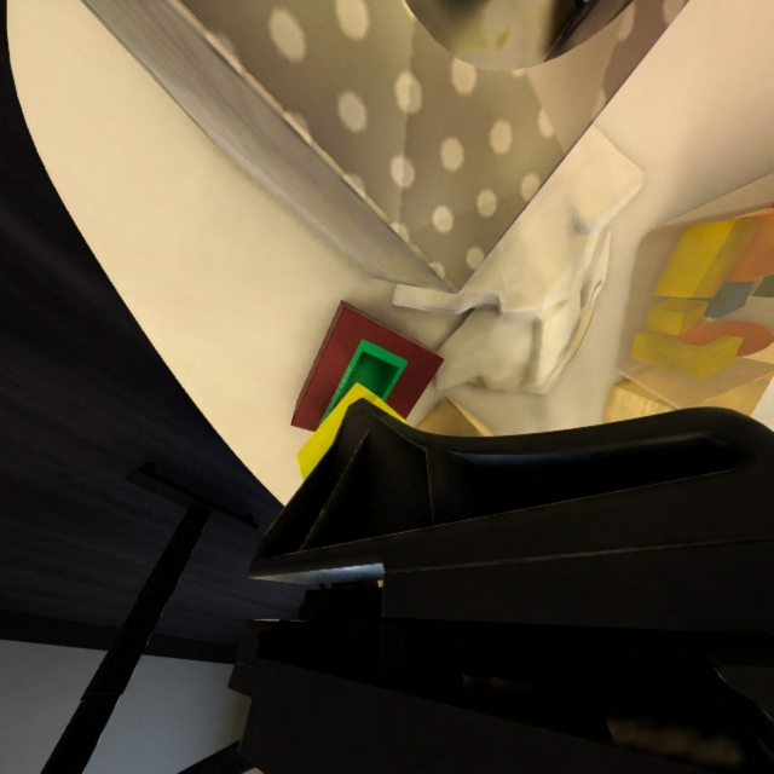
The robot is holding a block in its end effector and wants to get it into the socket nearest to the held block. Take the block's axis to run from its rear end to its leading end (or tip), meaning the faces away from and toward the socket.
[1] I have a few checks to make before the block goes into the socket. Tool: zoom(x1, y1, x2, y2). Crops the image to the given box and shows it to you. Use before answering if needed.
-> zoom(250, 300, 450, 500)
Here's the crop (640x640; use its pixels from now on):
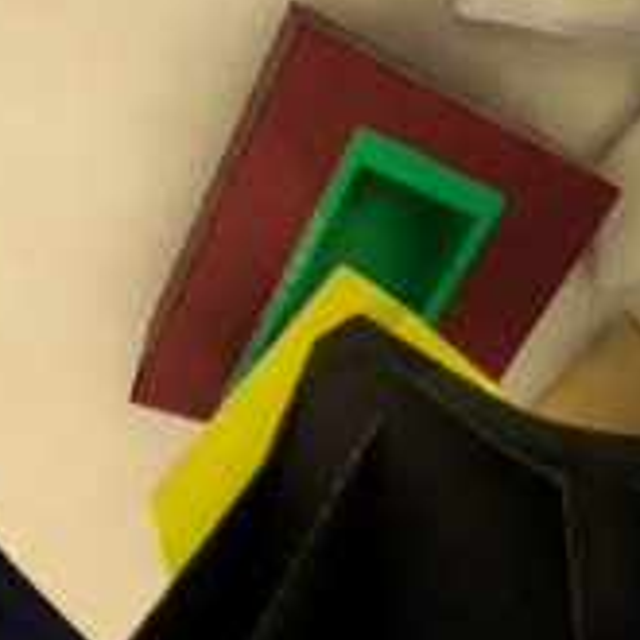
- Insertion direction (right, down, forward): [-0.22, -0.45, 0.87]
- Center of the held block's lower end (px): (298, 412)
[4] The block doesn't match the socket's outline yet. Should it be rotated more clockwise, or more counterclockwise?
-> It should be rotated more counterclockwise.
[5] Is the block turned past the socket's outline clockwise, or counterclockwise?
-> clockwise
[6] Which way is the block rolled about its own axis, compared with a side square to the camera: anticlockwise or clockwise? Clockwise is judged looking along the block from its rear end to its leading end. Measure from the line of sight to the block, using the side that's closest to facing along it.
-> Anticlockwise
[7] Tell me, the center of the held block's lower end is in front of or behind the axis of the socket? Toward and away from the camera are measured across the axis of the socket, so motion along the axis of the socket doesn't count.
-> Behind
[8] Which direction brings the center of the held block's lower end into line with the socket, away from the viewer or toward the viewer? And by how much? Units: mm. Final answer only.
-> Toward, 9.4 mm
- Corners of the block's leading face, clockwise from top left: (340, 261), (431, 338), (258, 553), (143, 497)
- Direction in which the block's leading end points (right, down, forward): [-0.48, -0.28, 0.83]
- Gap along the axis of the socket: 25.0 mm
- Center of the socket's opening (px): (360, 301)
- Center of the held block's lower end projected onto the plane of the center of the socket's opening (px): (293, 347)
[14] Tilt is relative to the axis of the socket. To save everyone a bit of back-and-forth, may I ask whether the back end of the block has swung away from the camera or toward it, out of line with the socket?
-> Toward
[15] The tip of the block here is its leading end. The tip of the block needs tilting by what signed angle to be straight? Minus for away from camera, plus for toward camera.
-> +7°
